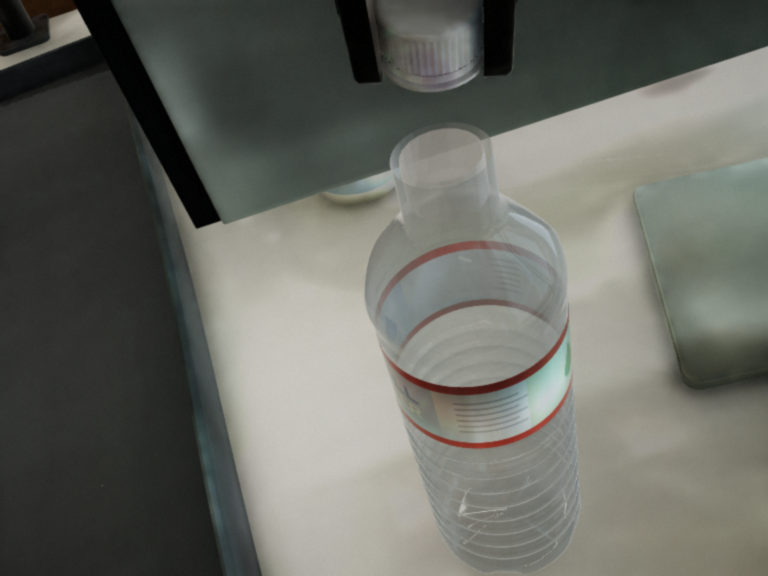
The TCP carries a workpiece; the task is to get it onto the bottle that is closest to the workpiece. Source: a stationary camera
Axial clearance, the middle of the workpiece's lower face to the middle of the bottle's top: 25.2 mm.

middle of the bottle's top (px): (440, 154)
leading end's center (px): (433, 51)
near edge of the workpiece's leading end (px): (440, 93)
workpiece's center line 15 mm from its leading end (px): (429, 2)
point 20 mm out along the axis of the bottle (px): (428, 88)
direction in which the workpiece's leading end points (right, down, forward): [0.11, 0.51, 0.85]
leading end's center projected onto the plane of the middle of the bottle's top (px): (448, 135)

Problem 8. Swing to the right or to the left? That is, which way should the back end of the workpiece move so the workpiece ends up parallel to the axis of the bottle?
left

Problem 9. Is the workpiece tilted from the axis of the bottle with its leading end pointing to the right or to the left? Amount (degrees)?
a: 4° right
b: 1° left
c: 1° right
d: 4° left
d

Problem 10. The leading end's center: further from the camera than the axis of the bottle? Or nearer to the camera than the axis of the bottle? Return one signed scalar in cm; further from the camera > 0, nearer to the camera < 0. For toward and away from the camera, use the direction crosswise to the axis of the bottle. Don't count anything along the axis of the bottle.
0.72

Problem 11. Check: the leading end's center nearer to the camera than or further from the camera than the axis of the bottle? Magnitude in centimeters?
further, 0.72 cm

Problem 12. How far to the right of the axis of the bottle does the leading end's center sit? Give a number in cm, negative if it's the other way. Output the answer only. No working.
0.28

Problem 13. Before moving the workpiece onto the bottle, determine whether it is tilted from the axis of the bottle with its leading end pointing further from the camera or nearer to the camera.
further

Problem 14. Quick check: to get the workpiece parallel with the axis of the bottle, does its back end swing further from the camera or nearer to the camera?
further
